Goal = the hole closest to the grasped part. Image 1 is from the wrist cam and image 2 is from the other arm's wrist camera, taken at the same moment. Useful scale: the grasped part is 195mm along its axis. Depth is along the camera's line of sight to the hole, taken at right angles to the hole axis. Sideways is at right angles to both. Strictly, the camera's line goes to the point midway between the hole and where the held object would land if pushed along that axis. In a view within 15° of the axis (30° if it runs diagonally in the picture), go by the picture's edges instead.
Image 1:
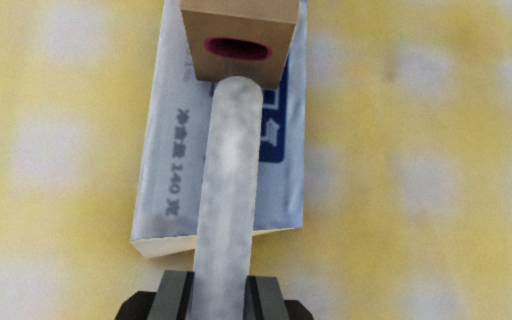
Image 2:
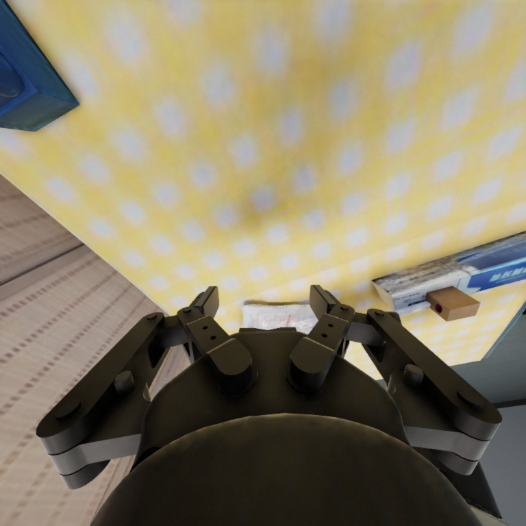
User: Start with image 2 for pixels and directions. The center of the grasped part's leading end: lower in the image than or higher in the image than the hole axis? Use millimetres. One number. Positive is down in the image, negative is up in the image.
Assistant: -8.6
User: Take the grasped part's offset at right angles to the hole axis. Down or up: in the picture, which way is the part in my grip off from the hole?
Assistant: up
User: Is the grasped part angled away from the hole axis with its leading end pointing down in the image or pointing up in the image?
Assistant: Up
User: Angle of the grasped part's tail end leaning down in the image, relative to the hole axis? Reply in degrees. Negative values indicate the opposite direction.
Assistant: +2
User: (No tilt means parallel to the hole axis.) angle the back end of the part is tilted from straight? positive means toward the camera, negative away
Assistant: +2°
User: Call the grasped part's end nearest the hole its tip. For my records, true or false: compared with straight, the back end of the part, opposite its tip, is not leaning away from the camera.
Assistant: True
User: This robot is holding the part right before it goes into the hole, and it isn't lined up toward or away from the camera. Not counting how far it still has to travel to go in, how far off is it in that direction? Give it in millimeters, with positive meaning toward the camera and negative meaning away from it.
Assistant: -7.2 mm
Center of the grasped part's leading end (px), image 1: (240, 77)
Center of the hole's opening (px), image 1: (238, 49)
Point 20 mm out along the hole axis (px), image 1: (229, 121)
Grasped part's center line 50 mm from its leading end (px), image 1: (218, 252)
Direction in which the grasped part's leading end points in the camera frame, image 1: [0.10, -0.96, 0.28]
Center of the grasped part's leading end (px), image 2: (429, 304)
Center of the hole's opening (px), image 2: (438, 308)
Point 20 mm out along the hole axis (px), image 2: (423, 311)
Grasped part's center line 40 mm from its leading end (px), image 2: (403, 311)
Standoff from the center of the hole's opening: 2.6 mm
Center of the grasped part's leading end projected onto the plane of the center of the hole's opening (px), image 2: (431, 303)
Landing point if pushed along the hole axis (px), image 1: (241, 69)
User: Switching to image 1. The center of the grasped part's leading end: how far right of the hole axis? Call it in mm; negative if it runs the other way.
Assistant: +1.7
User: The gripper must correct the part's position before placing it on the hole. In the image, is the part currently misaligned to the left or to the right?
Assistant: To the right
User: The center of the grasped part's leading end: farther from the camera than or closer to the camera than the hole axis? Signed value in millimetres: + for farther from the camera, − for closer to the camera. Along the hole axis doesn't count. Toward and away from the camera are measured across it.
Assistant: +11.0
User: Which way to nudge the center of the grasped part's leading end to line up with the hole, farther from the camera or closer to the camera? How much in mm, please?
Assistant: Closer, 11.0 mm
